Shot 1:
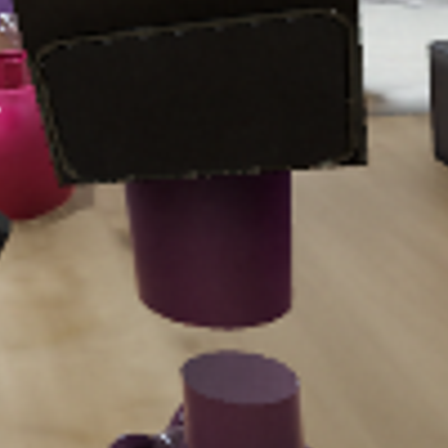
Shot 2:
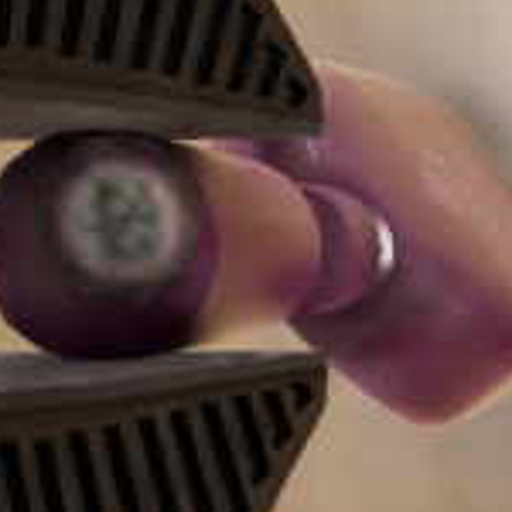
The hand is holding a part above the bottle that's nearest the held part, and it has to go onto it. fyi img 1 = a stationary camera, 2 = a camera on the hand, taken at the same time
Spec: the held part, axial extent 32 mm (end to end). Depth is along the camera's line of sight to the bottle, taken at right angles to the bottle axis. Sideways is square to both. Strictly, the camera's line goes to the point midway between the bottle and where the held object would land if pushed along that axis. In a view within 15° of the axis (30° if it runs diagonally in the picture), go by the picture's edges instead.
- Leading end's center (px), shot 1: (213, 300)
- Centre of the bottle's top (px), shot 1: (238, 376)
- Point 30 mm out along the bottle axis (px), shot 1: (217, 114)
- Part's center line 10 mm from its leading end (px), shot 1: (206, 213)
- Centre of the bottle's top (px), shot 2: (287, 250)
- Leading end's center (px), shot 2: (232, 247)
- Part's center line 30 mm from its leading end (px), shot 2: (95, 245)
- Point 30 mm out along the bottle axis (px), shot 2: (161, 256)
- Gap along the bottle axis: 8.6 mm
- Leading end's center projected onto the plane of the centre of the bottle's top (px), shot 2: (265, 246)
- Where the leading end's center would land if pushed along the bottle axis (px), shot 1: (219, 373)
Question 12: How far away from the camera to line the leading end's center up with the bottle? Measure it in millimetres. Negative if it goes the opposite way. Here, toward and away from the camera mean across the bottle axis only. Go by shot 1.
-0.3
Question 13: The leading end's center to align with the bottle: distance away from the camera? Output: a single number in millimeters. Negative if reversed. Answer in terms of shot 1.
-0.3
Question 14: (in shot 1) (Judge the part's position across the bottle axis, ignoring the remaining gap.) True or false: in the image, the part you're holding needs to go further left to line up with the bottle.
False
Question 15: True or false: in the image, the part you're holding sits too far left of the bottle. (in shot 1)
True
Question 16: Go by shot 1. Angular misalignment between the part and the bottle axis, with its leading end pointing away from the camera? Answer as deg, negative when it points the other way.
-1
